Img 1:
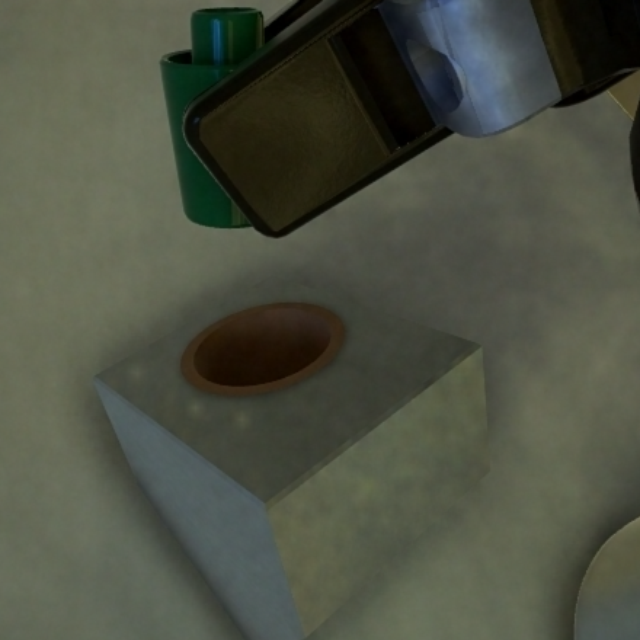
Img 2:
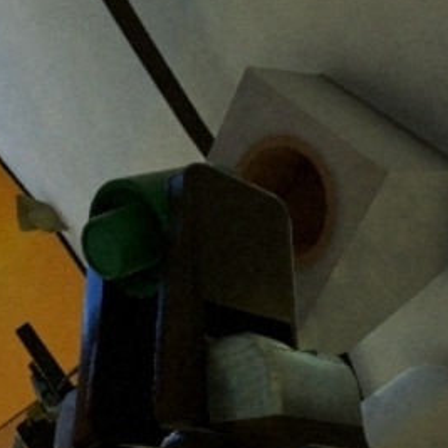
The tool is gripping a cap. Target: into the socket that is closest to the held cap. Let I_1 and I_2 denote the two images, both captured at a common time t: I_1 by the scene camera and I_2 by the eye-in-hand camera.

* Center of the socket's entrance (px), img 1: (261, 344)
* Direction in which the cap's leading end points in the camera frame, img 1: [0.02, 0.86, 0.51]
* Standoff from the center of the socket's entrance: 21.7 mm
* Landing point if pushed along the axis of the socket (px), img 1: (265, 329)

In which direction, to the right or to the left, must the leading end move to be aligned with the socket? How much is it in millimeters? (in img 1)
1.3 mm left

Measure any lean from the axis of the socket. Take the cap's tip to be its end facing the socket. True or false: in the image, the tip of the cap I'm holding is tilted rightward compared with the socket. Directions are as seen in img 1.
False

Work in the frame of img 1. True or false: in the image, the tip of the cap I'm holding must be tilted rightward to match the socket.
True
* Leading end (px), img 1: (234, 210)
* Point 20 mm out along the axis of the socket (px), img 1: (231, 232)
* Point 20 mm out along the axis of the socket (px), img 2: (208, 208)

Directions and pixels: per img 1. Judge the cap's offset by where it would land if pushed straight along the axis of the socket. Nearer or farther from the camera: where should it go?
nearer
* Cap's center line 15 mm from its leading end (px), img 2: (160, 227)
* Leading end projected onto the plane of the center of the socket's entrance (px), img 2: (297, 200)
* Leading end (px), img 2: (219, 205)
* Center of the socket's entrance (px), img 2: (279, 203)
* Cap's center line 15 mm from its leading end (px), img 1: (230, 109)

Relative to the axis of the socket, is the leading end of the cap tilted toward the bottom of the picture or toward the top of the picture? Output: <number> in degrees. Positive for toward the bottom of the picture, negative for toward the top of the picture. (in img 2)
-12

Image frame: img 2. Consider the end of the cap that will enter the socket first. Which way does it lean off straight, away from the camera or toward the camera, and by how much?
Away from the camera, 3°
